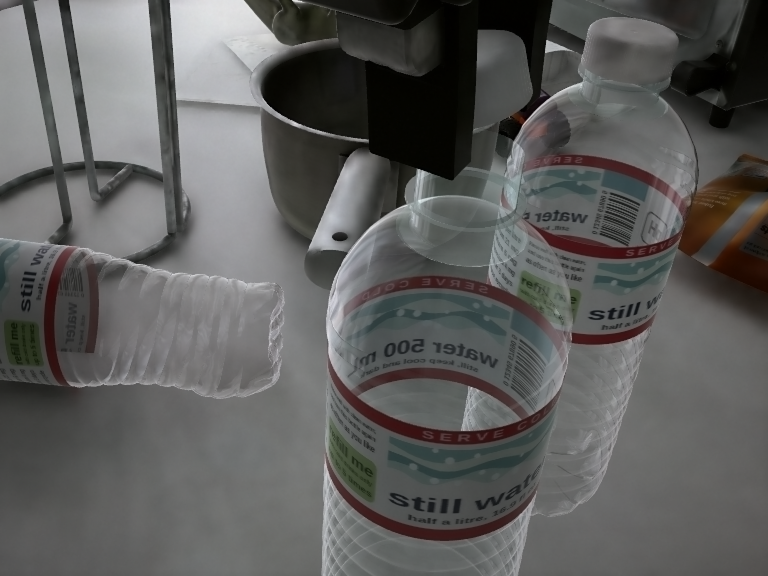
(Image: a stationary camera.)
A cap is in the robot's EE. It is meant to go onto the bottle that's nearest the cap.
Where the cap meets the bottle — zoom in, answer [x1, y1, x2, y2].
[330, 0, 570, 240]
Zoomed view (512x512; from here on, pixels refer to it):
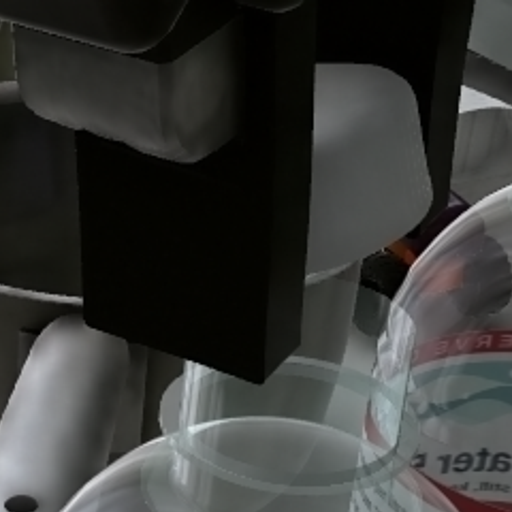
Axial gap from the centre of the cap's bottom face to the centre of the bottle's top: 22.6 mm
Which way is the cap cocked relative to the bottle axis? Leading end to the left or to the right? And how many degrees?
Right, 17 degrees
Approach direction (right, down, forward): [-0.06, 0.81, 0.59]
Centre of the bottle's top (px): (290, 414)
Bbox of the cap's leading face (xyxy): [162, 159, 432, 282]
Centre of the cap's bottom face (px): (295, 217)
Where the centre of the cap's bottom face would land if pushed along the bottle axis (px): (270, 412)
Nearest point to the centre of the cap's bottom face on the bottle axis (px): (316, 220)
